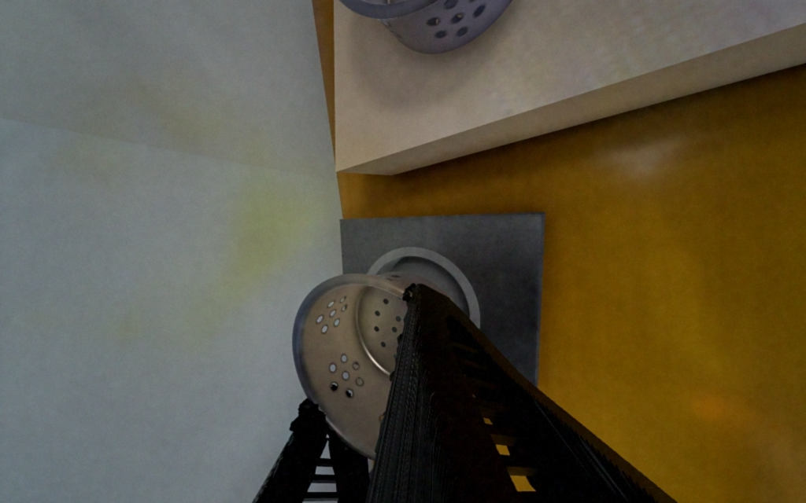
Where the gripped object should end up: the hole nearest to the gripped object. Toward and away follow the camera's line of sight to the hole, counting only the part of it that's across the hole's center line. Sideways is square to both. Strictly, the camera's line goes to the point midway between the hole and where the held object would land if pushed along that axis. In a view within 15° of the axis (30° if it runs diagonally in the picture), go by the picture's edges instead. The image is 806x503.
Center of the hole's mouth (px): [413, 310]
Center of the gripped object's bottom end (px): [406, 329]
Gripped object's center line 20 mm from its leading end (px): [387, 351]
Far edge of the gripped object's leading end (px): [372, 358]
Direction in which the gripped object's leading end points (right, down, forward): [0.41, -0.17, 0.90]
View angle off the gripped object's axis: 36 deg
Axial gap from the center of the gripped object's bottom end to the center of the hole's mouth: 29 mm
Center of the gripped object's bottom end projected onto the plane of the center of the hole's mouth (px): [427, 310]
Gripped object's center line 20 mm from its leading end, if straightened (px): [385, 348]

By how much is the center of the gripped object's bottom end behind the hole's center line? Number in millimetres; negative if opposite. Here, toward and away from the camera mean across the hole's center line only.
-7

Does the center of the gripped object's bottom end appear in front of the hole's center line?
Yes

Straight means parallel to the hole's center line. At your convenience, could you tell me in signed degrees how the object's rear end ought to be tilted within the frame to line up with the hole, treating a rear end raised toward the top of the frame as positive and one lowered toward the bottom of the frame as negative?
+3°

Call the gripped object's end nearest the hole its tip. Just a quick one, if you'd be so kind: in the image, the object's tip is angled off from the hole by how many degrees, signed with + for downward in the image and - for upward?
-3°
